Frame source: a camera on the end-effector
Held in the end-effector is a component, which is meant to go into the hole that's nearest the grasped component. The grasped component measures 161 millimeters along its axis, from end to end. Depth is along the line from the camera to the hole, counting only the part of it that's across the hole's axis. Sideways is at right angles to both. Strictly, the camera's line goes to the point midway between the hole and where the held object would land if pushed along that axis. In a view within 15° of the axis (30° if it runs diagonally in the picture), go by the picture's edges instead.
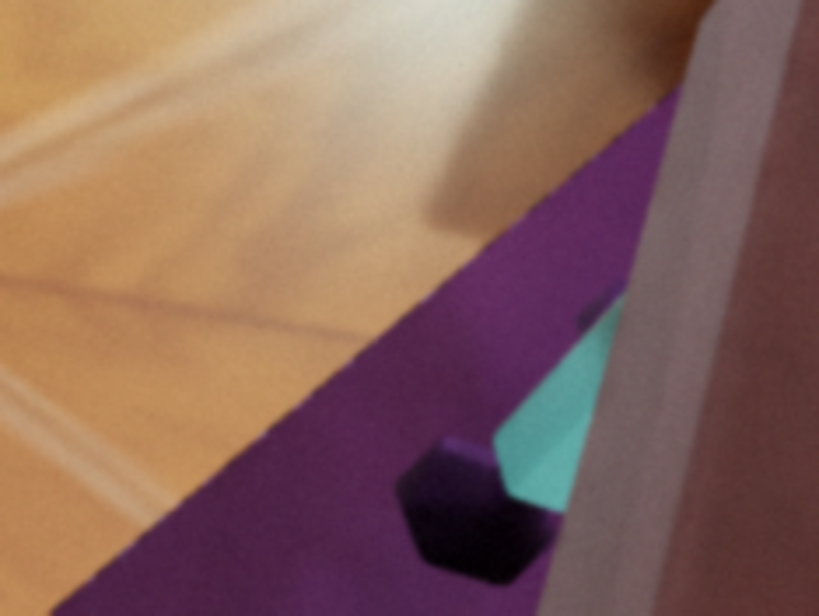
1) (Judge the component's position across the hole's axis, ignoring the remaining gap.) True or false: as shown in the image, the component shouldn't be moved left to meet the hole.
False
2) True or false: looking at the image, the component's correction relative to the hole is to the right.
False
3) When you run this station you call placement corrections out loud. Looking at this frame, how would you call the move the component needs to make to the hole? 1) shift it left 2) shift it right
1
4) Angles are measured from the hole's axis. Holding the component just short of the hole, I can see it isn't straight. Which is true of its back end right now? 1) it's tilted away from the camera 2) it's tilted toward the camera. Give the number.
2
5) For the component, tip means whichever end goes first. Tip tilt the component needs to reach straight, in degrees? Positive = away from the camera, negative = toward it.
-13°
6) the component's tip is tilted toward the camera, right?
no
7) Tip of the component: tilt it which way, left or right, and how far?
7° to the right
